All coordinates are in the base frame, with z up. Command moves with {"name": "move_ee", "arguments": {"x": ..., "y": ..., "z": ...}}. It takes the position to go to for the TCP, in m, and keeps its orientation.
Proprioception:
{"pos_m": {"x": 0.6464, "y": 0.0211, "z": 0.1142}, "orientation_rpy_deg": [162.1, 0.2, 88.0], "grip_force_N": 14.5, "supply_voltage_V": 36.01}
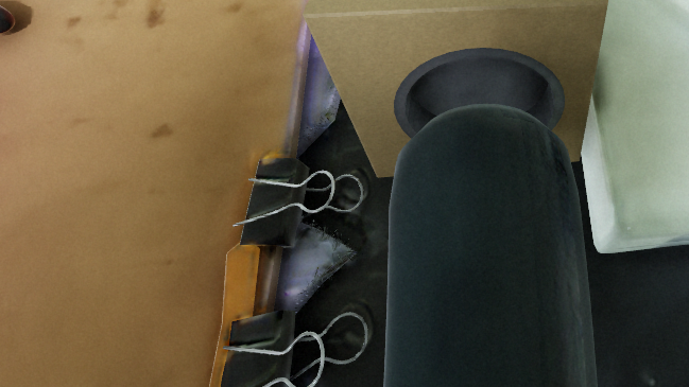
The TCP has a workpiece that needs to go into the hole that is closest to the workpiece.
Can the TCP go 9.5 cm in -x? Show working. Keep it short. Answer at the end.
Now at {"x": 0.6464, "y": 0.0211, "z": 0.1142}
Move by {"x": -0.0950, "y": 0.0000, "z": 0.0000}
x: 0.6464 - 0.0950 = 0.5514
y: 0.0211 + 0.0000 = 0.0211
z: 0.1142 + 0.0000 = 0.1142
=> {"name": "move_ee", "arguments": {"x": 0.5514, "y": 0.0211, "z": 0.1142}}
